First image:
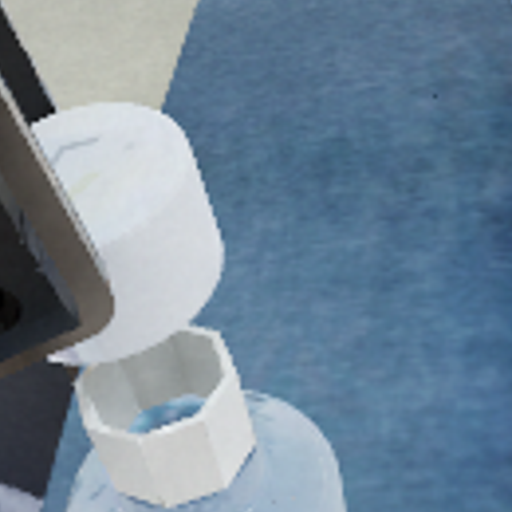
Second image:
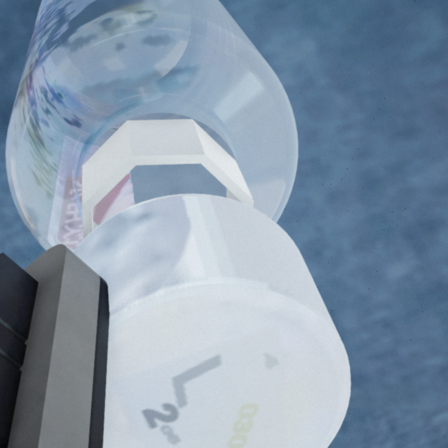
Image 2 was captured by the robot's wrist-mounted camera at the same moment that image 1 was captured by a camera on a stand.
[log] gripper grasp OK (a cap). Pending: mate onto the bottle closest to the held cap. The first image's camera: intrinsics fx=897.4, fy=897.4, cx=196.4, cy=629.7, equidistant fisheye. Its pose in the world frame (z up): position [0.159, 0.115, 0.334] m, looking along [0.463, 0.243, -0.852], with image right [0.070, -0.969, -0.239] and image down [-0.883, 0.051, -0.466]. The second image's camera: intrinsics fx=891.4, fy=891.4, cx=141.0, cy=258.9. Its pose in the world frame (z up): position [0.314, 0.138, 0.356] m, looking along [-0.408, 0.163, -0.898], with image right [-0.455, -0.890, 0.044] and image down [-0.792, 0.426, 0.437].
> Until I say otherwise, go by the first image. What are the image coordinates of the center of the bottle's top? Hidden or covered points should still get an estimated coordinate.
(152, 377)
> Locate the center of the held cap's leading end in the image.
(114, 280)
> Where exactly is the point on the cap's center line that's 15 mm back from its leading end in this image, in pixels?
(79, 208)
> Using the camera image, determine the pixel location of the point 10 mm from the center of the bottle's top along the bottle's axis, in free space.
(134, 334)
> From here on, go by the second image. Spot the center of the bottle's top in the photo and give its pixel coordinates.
(169, 237)
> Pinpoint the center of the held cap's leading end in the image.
(181, 302)
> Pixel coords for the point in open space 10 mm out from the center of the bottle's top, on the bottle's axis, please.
(174, 266)
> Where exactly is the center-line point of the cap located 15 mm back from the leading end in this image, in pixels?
(198, 375)
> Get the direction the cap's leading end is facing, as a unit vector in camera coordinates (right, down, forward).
[-0.09, -0.52, 0.85]
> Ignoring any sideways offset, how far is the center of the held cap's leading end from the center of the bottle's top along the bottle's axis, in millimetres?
21 mm
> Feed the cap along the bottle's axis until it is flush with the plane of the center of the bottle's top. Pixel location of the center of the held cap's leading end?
(169, 235)
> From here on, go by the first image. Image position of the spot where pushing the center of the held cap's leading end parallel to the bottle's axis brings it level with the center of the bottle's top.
(153, 376)
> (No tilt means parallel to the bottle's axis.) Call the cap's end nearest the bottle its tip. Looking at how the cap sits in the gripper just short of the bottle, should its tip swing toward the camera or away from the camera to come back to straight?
Its tip should swing 6° toward the camera.
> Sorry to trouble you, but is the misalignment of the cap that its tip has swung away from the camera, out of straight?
Yes
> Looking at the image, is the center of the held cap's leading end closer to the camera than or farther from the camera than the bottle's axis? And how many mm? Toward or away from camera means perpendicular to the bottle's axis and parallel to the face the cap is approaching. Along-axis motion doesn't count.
0 mm
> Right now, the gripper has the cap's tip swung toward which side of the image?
Right
